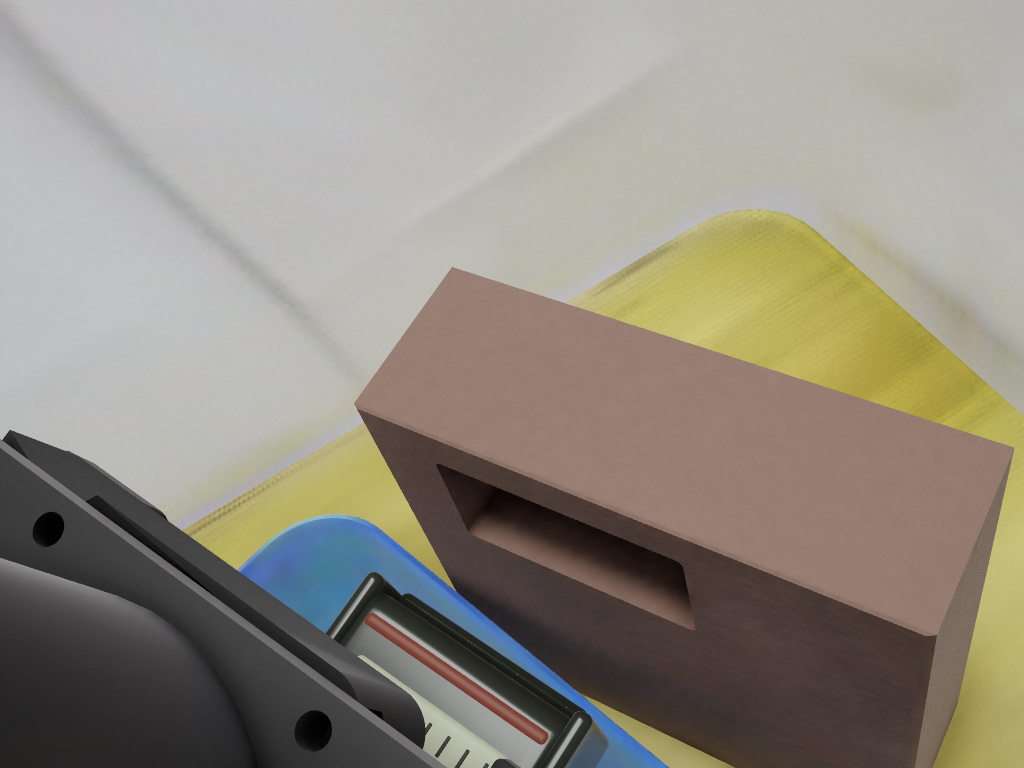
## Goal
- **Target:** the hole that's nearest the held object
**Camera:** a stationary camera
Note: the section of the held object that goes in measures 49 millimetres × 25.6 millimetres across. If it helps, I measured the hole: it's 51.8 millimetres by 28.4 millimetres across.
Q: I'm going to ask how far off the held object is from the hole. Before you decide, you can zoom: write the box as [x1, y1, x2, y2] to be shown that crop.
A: [250, 278, 740, 768]
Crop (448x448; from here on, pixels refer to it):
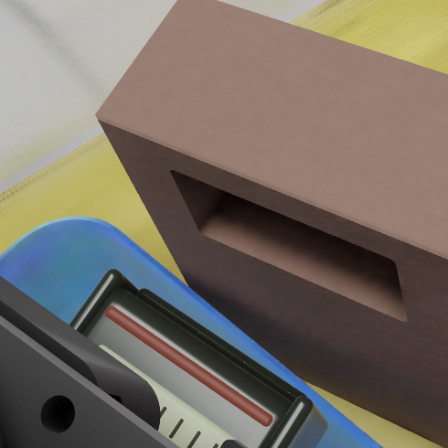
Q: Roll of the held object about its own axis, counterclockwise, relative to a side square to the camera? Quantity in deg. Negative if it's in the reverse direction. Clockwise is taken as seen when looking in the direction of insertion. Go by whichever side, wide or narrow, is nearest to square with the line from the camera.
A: 17
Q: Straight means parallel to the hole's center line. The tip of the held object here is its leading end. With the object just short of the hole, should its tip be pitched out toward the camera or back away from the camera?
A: Back away from the camera
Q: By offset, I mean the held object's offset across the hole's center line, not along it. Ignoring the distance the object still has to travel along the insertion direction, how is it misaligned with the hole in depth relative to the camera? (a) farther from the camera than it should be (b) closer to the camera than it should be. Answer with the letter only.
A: a
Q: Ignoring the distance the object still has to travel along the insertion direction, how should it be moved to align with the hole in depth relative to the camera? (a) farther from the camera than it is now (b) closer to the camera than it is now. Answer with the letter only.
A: b
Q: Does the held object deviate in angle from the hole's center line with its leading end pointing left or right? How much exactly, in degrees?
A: right, 3 degrees
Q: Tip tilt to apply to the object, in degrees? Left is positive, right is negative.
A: +3°
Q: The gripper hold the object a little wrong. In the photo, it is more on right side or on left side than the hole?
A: Left side
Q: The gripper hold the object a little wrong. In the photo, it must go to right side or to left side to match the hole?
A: Right side
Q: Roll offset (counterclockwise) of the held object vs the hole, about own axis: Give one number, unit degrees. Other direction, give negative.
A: -6
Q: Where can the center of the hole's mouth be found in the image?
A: [288, 245]
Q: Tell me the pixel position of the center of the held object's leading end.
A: [224, 340]
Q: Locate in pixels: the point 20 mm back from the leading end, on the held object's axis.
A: [166, 426]
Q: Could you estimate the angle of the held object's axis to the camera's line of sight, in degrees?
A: 86 degrees
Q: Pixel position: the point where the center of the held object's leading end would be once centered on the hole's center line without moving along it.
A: [231, 342]
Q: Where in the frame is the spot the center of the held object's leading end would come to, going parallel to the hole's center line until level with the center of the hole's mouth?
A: [280, 245]
